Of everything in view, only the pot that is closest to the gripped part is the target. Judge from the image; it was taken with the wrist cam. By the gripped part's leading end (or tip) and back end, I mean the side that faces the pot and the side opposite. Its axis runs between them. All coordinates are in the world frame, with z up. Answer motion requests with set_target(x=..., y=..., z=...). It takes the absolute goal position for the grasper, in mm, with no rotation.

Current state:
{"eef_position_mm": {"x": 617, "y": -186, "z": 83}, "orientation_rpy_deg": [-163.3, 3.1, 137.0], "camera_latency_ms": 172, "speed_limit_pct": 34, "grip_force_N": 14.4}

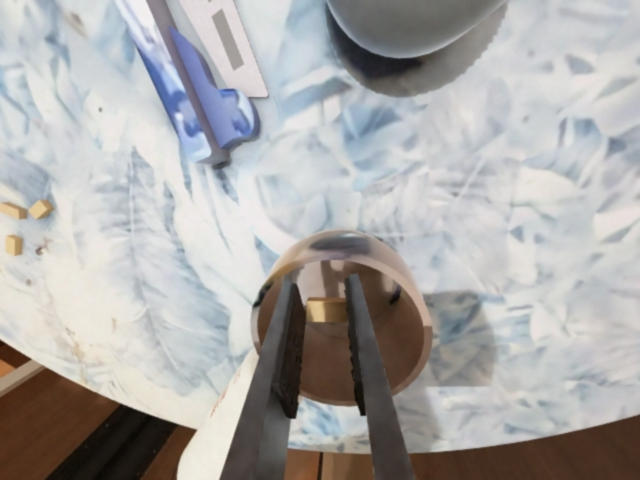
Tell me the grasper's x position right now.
617 mm

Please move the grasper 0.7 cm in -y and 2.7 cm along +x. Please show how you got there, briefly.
Now at {"x": 617, "y": -186, "z": 83}
Move by {"x": 27, "y": -7, "z": 0}
x: 617 + 27 = 644
y: -186 - 7 = -193
z: 83 + 0 = 83
Final answer: set_target(x=644, y=-193, z=83)

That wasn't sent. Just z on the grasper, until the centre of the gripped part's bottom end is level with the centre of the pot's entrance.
set_target(x=617, y=-186, z=79)
